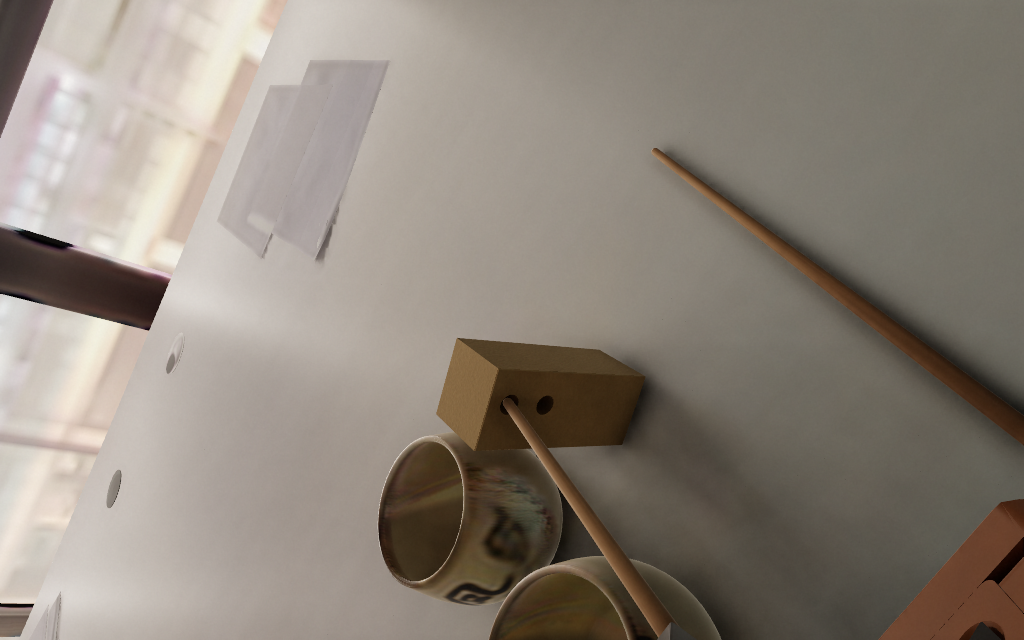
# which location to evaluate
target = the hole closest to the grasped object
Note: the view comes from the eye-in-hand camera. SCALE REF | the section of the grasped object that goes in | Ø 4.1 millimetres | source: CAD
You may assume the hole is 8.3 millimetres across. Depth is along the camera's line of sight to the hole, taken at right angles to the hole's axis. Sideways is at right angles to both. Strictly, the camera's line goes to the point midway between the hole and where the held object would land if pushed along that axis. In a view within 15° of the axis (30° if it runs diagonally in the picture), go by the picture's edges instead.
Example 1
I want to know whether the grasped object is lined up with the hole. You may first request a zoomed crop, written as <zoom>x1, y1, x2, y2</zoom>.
<zoom>480, 370, 580, 470</zoom>
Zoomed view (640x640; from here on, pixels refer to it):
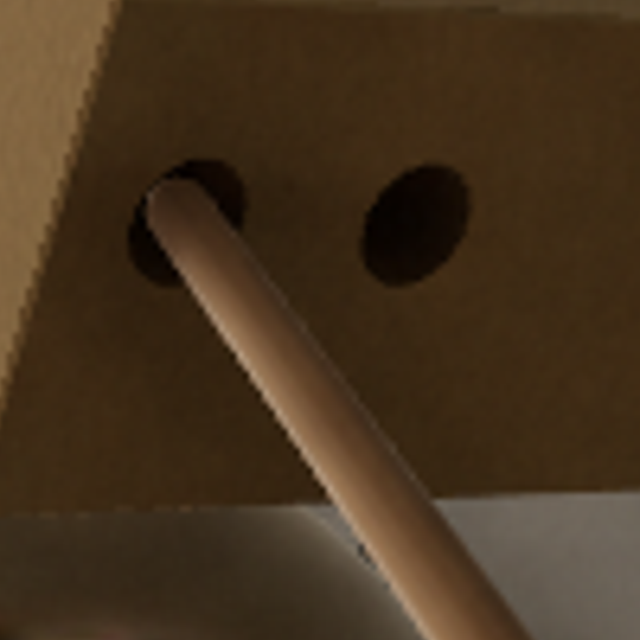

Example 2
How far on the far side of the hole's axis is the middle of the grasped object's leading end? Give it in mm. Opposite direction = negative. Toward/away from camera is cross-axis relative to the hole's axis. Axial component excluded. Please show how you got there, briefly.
Leading end at (166, 193), hole at (188, 222)
Gap along the axis ≈ 0.4 mm
Pushed straight in, it lands at (162, 190)
Its miss has a component of 39.8 px nearer to the camera
Scale that way ≈ 12.28 px/mm
Offset = 39.8 / 12.28 = 3.2 mm
Answer: -3.2

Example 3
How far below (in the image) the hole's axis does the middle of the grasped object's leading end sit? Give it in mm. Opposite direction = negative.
-0.5

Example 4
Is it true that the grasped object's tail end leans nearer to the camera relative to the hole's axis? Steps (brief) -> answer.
If it were straight, the grasped object would be seen about 44° from end-on
It's seen about 41° from end-on
Its tail end leans 44 - 41 = 3° nearer to the camera, so its leading end points further from the camera
Answer: yes

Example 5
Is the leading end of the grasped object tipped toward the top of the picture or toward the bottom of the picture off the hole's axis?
up

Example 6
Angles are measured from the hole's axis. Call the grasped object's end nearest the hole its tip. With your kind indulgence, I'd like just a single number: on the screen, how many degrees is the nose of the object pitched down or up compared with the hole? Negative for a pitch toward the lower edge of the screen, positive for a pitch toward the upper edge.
+11°
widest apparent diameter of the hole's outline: 141 px
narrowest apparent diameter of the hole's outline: 101 px
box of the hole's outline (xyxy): [128, 158, 246, 285]
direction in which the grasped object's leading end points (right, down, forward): [-0.39, -0.44, 0.81]
